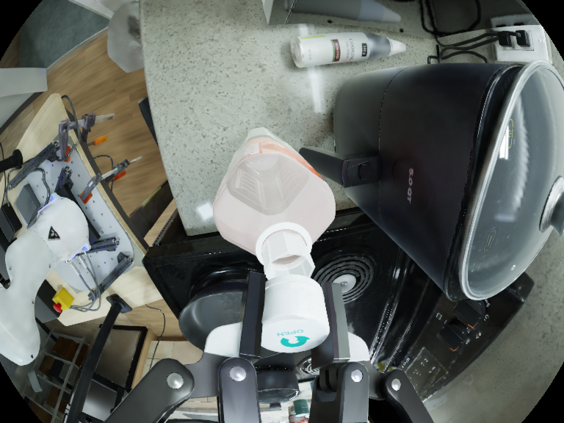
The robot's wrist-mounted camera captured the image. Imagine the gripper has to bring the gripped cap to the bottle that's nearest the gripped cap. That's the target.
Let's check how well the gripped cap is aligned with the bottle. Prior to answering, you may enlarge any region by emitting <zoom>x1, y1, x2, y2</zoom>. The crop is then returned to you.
<zoom>240, 210, 380, 350</zoom>
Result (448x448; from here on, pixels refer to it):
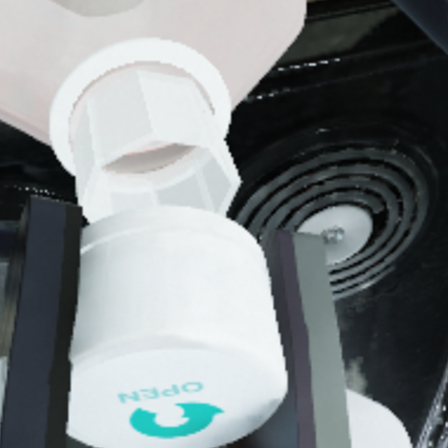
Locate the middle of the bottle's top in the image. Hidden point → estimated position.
(160, 196)
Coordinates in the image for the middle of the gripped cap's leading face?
(158, 281)
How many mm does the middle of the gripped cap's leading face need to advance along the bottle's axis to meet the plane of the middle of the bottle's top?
13 mm
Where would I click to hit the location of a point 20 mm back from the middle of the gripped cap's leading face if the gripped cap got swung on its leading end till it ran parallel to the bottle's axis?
(182, 395)
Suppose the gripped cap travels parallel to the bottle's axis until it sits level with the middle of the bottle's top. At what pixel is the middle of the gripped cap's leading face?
(146, 219)
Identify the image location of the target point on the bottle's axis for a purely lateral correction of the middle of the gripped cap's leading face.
(175, 257)
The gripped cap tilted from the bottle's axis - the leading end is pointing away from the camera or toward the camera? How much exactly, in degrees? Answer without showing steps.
Toward, 0.2°
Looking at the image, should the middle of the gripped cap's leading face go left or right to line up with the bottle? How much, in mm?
Right, 3 mm
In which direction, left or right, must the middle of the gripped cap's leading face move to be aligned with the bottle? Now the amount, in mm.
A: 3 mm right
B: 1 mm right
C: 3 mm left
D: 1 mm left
A
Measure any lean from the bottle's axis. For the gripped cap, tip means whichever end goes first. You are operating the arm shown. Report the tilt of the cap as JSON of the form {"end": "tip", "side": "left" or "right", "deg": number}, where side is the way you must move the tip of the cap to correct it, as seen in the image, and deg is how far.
{"end": "tip", "side": "left", "deg": 4.1}
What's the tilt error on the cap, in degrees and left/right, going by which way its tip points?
4.1° right
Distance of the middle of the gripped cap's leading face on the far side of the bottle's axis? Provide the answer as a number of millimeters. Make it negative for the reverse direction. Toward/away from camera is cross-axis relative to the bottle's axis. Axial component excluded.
4
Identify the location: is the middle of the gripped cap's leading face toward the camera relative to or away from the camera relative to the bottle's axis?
Away
